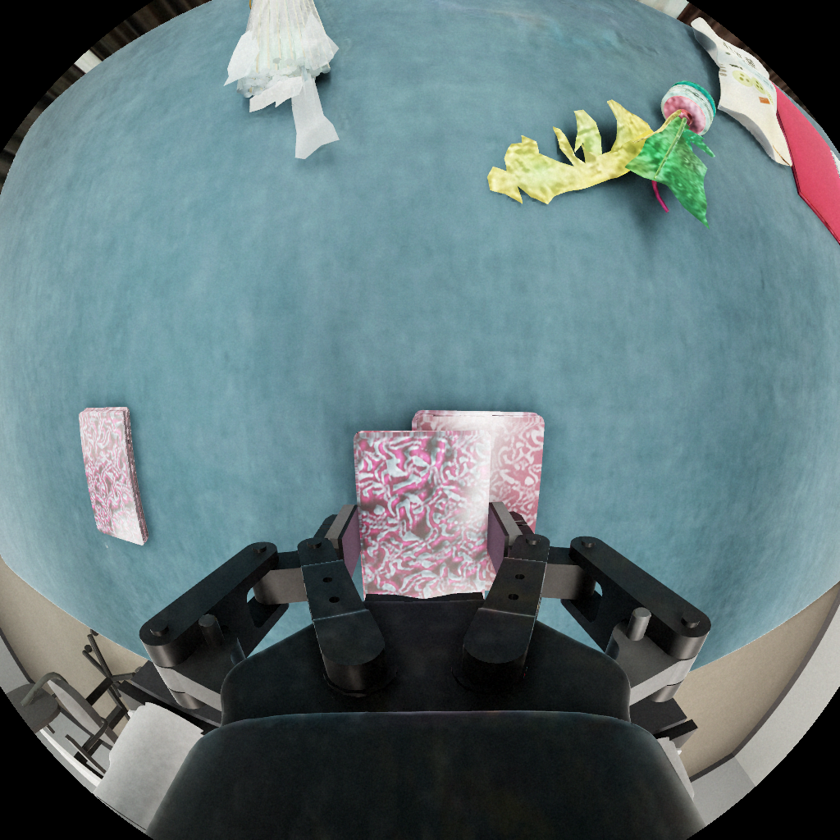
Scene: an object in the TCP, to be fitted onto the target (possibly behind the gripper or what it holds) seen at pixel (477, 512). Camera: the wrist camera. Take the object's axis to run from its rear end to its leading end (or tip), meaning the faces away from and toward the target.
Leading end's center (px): (423, 529)
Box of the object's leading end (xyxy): [355, 431, 491, 607]
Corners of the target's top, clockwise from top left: (414, 414), (545, 416), (526, 588), (413, 592)
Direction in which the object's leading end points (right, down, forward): [0.01, -0.09, 1.00]
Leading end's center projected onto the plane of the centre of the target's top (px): (423, 525)

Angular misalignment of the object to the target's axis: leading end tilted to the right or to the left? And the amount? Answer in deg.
1 deg left

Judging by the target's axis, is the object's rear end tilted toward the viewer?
Yes

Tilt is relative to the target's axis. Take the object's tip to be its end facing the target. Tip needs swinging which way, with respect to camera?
Toward the camera.

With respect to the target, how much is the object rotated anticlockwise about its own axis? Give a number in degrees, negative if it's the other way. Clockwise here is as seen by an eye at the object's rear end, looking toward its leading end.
1

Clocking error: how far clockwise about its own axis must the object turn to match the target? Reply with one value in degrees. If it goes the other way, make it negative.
1

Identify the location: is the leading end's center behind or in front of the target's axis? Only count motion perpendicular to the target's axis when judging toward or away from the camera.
Behind

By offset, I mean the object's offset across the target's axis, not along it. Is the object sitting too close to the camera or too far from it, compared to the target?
Too far
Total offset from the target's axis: 25.9 mm
